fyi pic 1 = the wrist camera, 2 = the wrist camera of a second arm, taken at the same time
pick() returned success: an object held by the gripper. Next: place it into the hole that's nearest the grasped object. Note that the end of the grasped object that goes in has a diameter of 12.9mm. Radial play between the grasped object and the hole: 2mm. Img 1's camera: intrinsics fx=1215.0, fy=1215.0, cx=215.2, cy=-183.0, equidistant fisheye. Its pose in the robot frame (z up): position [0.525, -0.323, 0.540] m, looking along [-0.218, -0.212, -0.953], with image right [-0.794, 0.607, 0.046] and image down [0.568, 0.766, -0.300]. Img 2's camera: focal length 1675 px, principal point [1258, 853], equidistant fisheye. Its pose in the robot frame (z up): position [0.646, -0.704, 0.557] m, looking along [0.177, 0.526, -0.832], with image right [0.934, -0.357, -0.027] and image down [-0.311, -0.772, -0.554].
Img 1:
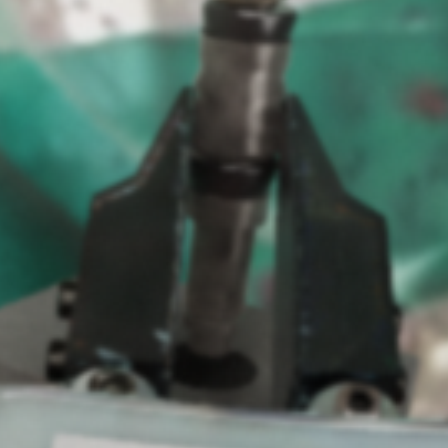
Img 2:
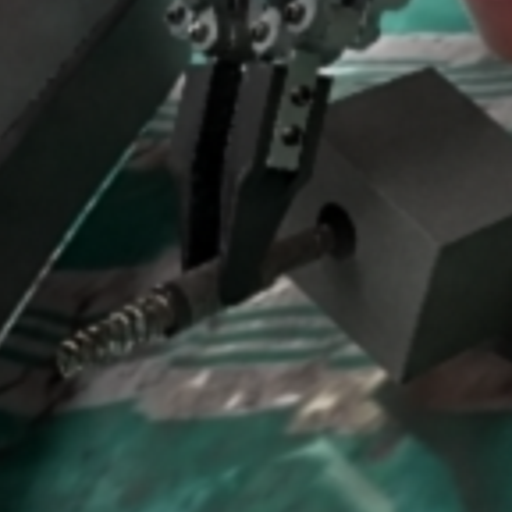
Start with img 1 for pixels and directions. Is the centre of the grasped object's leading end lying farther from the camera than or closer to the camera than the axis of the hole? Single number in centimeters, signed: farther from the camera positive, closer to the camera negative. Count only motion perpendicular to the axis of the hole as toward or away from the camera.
0.02
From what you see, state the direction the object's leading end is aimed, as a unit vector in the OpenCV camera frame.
[-0.11, 0.99, 0.03]
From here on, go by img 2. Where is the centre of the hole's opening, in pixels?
[336, 232]
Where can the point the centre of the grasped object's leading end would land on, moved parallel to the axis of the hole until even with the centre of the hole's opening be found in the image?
[336, 233]
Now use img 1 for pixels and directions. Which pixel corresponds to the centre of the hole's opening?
[204, 365]
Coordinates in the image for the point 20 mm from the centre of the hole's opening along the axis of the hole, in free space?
[221, 251]
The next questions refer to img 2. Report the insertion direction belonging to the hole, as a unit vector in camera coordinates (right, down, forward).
[0.38, -0.56, 0.73]
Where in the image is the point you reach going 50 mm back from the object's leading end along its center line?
[180, 303]
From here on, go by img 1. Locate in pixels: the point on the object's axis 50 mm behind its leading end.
[245, 44]
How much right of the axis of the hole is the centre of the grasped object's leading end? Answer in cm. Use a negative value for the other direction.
0.04
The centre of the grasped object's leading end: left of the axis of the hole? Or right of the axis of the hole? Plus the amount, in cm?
right, 0.04 cm
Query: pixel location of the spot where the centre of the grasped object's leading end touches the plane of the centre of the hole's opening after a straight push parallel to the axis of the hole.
[207, 365]
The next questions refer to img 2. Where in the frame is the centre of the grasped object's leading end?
[327, 237]
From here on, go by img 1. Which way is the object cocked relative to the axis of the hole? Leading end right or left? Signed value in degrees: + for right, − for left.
1
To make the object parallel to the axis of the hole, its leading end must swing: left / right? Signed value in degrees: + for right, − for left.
-1
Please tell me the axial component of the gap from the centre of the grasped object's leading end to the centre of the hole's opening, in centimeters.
0.33 cm
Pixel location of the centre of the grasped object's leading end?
[209, 347]
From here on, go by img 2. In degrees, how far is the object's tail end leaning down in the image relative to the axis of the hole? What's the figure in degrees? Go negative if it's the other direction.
-1
